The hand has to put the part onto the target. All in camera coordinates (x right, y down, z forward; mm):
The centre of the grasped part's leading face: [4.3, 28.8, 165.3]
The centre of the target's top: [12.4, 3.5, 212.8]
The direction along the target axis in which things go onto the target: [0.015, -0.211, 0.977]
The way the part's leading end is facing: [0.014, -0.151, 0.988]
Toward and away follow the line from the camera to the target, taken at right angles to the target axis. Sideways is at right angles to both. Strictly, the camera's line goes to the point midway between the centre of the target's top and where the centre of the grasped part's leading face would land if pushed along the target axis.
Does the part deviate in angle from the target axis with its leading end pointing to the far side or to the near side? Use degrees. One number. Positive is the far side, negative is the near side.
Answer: 3
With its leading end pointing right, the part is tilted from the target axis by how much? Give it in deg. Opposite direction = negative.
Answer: 0
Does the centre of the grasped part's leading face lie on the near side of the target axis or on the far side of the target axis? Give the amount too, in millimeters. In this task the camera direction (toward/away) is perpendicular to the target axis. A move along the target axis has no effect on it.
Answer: far side, 13.8 mm
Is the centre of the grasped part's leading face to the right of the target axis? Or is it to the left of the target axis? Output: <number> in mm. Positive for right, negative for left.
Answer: -8.8
